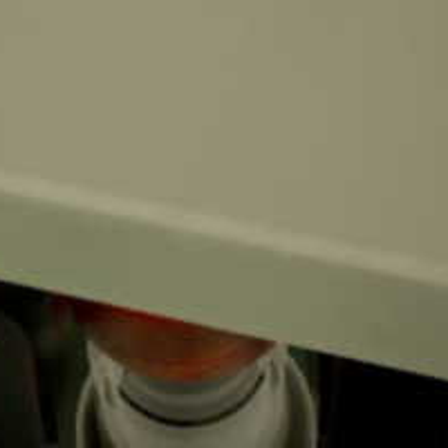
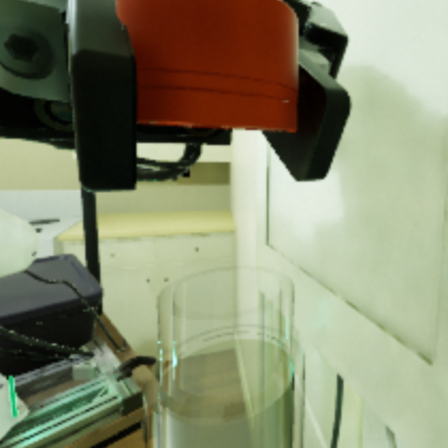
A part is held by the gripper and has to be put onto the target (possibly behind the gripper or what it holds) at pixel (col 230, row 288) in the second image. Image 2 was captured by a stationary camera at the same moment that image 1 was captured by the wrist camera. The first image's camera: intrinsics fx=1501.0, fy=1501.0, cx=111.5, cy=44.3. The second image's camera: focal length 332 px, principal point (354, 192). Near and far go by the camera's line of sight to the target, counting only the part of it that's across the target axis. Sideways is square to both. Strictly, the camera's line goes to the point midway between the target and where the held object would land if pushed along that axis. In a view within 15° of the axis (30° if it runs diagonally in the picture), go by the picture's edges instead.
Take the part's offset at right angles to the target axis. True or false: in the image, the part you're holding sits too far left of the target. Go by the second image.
True

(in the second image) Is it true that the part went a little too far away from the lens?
Yes

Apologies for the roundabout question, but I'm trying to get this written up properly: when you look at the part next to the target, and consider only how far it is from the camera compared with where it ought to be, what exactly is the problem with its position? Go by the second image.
It's too far from the camera

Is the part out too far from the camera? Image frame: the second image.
Yes

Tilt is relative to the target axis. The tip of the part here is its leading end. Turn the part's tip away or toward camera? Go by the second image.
toward

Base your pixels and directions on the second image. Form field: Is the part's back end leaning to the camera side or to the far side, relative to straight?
The back end leans 2° to the camera side.
